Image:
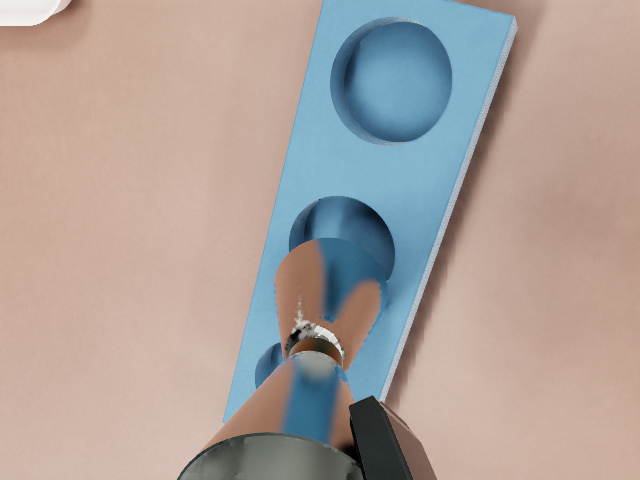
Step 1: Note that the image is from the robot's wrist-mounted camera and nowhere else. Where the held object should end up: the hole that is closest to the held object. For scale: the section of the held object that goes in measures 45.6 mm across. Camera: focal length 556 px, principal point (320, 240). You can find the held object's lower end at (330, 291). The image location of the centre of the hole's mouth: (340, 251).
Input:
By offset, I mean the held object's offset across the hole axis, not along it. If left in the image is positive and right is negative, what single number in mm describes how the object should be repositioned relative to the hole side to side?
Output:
+2.3 mm
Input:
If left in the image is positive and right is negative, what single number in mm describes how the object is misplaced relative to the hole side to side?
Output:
-2.3 mm
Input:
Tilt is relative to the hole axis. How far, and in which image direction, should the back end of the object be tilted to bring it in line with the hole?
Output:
15° to the left
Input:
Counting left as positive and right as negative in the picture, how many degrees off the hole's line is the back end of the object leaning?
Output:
-15°
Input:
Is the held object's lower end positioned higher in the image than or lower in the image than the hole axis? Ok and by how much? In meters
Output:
Lower, 0.0114 m
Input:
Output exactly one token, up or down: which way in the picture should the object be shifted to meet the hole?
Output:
up
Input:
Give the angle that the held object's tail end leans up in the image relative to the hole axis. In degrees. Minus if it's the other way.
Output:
-4
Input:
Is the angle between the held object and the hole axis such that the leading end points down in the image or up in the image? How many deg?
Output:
Up, 4°
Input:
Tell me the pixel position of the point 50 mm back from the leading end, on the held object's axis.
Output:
(316, 356)
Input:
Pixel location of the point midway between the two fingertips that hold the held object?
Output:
(277, 454)
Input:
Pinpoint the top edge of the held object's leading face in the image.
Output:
(330, 237)
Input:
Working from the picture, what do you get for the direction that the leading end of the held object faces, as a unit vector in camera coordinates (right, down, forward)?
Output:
[0.10, -0.32, 0.94]
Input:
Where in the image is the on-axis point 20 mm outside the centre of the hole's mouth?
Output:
(323, 264)
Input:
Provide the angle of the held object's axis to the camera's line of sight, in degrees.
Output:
25°
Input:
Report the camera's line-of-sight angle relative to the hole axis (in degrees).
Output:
24°
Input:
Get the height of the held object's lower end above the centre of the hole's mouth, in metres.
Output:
0.0189 m
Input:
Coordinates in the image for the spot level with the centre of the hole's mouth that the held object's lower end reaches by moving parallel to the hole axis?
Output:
(344, 276)
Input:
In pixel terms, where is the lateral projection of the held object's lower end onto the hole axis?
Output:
(324, 263)
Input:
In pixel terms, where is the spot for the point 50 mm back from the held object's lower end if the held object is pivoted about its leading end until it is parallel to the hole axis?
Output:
(277, 342)
